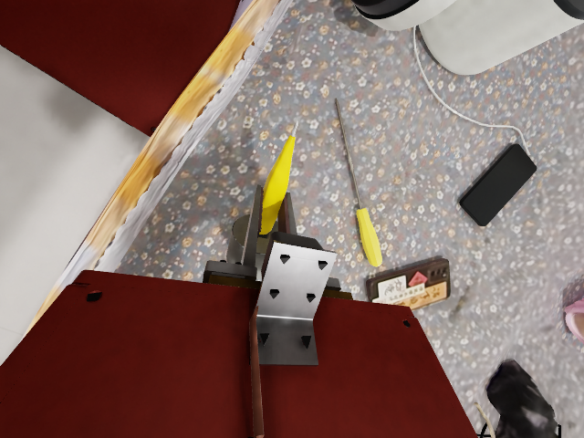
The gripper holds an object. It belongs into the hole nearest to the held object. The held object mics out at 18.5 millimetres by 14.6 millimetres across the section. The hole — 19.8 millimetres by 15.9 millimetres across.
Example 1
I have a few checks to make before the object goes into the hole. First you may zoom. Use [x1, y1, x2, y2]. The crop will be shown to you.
[200, 170, 300, 270]
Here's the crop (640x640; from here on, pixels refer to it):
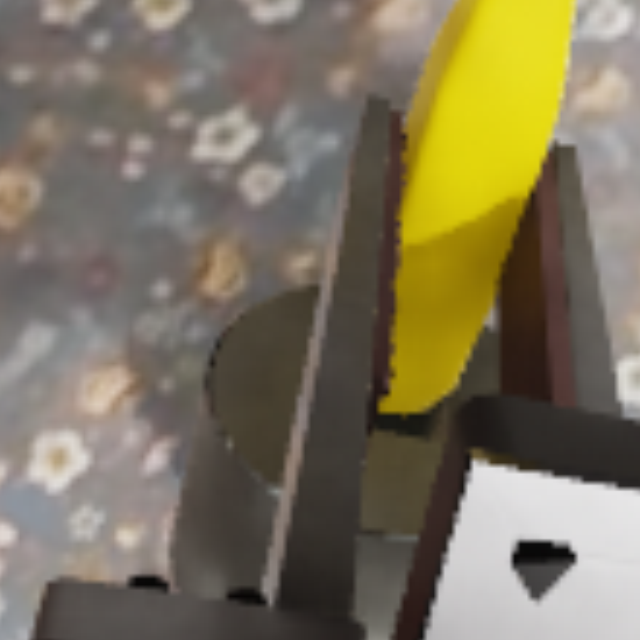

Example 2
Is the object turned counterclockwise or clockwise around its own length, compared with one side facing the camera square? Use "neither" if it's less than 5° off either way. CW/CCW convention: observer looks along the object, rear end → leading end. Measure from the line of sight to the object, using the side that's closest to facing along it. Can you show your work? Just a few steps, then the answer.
Across its leading end, its midline runs from (349, 387) to (432, 395)
Square to the camera, that would run from (350, 378) to (432, 404)
So it's rolled about 18° counterclockwise
Answer: counterclockwise

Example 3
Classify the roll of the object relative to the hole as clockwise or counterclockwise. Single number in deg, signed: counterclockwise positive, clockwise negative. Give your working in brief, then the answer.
Across its leading end, its midline runs from (349, 387) to (432, 395)
Matched to the hole, that would run from (349, 382) to (433, 400)
So it's rolled about 10° counterclockwise
Answer: 10

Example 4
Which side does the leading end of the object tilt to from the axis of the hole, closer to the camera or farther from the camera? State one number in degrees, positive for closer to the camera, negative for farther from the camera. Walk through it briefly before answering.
If it were straight, the object would be seen about 48° from end-on
It's seen about 48° from end-on
Its rear end leans 48 - 48 = 0°
Answer: 0

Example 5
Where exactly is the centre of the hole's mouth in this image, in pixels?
(391, 398)

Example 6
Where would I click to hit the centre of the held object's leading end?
(391, 391)

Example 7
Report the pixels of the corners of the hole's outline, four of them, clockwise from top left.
(336, 353), (451, 378), (447, 444), (325, 419)

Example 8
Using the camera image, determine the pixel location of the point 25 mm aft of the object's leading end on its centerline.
(430, 274)

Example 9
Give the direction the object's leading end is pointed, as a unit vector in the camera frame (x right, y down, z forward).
[-0.32, 0.75, 0.58]

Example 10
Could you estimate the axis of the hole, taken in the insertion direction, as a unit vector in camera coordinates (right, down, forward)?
[-0.33, 0.74, 0.59]

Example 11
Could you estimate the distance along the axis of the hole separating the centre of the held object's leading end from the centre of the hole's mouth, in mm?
1.3

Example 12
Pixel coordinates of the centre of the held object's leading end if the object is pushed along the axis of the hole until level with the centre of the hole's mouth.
(389, 397)

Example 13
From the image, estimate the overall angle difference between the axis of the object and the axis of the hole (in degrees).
1
